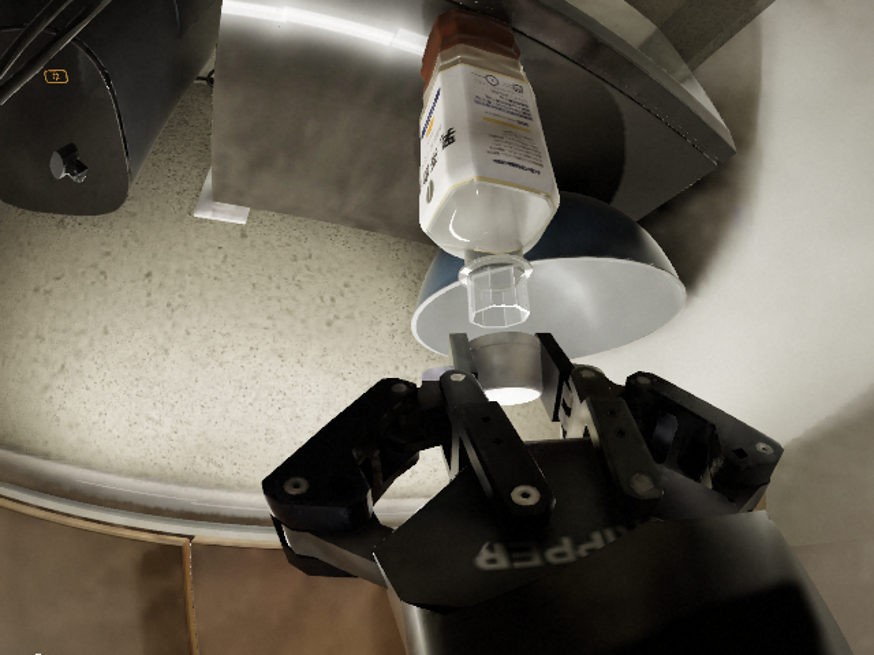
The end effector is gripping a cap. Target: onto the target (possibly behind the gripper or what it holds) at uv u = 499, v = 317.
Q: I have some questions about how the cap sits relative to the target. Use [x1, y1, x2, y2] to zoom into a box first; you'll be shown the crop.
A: [400, 260, 570, 430]
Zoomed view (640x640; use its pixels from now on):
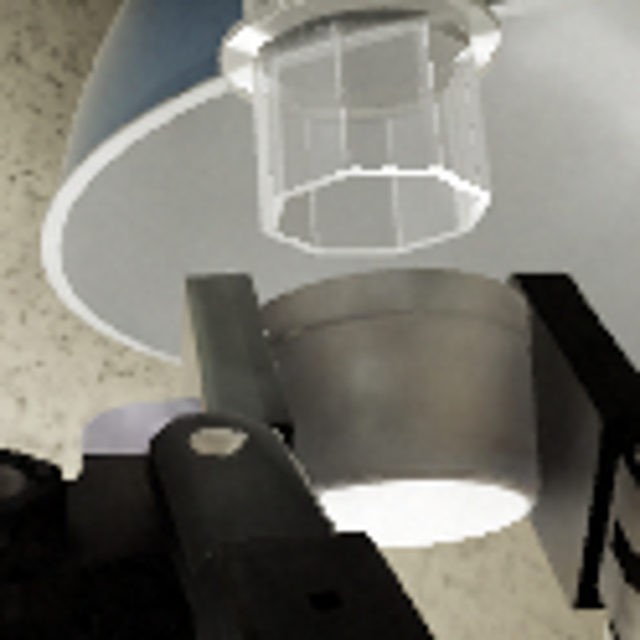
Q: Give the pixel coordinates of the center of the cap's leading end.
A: (384, 324)
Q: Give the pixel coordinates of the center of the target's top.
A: (374, 215)
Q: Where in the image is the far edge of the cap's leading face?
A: (388, 373)
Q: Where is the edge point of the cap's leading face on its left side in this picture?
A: (240, 336)
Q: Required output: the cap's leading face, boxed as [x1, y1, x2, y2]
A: [241, 266, 528, 374]
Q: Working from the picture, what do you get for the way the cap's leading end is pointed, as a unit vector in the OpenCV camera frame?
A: [-0.01, -0.91, 0.42]
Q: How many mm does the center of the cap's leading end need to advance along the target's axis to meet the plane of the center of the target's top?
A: 13.0 mm
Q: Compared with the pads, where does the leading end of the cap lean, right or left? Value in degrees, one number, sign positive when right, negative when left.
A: 0
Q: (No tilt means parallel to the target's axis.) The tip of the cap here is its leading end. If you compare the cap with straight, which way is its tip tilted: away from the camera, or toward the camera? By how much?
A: Away from the camera, 4 degrees
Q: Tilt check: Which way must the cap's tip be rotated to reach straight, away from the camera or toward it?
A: The tip must be rotated 4° toward the camera.
